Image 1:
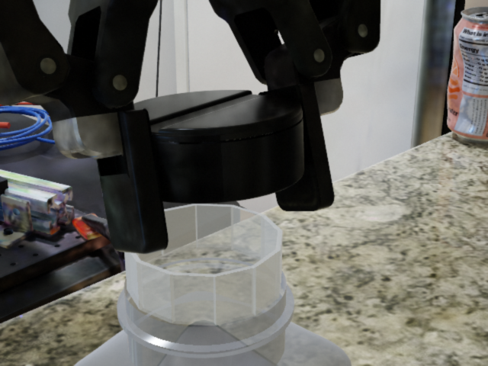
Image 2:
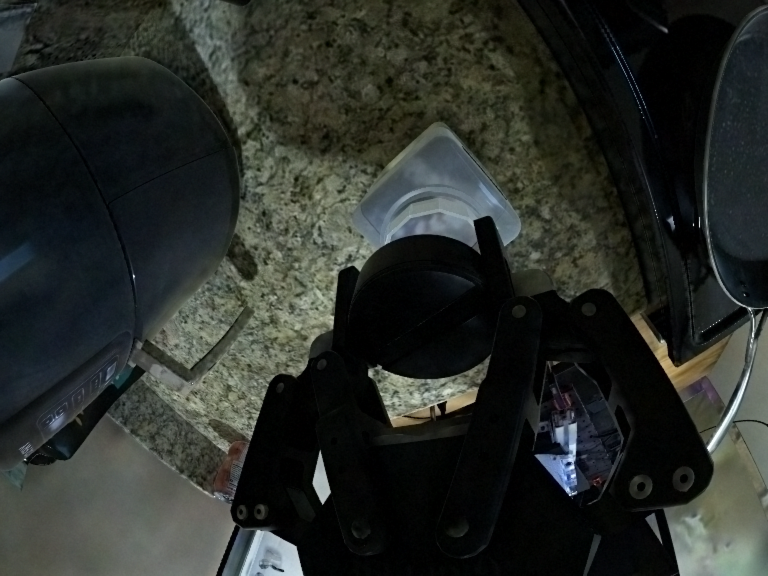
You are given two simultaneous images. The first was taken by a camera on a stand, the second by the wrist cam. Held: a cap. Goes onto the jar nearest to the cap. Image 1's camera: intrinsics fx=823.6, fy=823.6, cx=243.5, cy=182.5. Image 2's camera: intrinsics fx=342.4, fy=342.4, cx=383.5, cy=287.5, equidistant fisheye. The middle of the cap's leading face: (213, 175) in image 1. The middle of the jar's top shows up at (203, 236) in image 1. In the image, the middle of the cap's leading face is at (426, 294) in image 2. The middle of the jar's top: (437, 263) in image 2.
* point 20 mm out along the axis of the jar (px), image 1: (202, 174)
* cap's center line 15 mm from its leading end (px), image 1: (210, 125)
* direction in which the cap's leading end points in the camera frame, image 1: [0.05, 0.95, 0.30]
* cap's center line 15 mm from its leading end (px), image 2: (426, 322)
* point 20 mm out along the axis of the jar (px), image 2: (437, 288)
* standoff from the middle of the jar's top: 17 mm
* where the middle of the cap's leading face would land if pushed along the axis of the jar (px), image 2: (427, 272)
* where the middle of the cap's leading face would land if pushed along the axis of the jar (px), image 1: (214, 228)
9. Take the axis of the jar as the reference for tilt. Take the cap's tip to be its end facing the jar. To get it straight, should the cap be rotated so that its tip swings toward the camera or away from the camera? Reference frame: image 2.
Away from the camera
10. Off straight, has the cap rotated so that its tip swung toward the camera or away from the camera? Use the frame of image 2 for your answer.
Toward the camera
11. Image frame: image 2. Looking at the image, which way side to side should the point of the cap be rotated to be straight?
Right
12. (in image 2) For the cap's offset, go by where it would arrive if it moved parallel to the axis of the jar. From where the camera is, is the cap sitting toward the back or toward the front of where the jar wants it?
back
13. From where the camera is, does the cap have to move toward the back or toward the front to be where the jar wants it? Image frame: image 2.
front
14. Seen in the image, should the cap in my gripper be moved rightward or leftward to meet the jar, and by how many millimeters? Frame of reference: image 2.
Rightward, 4 mm
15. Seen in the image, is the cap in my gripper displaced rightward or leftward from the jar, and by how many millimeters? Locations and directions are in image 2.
Leftward, 4 mm
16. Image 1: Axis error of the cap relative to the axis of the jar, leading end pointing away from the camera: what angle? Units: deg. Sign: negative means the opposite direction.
-7
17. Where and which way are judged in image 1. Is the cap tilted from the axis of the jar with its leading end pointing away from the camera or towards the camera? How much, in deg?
7 degrees towards
